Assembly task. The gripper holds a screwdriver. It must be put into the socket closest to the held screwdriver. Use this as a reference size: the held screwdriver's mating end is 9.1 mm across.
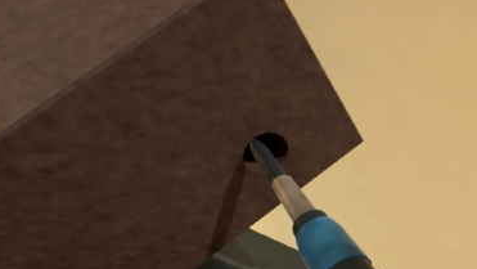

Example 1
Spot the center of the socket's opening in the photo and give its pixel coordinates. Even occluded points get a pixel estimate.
x=266, y=152
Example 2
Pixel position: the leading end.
x=253, y=141
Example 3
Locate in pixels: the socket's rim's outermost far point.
x=277, y=167
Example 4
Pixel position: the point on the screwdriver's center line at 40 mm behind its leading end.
x=332, y=256
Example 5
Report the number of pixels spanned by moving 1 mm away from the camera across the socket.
3.2
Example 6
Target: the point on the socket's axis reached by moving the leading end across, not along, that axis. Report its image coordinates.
x=269, y=156
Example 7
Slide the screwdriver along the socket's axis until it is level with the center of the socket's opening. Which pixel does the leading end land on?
x=250, y=137
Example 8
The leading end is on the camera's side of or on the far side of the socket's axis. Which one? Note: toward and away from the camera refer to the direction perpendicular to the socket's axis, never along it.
camera's side
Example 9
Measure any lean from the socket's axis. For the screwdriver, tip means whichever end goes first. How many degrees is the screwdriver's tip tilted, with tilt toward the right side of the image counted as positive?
3°
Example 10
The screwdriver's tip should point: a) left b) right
a
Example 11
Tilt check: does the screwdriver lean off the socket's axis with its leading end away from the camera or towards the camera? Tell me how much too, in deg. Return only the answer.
away, 1 degree
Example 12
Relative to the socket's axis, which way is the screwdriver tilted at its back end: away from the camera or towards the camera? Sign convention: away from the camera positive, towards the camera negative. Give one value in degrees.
-1
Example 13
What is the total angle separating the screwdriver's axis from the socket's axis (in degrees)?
3 degrees
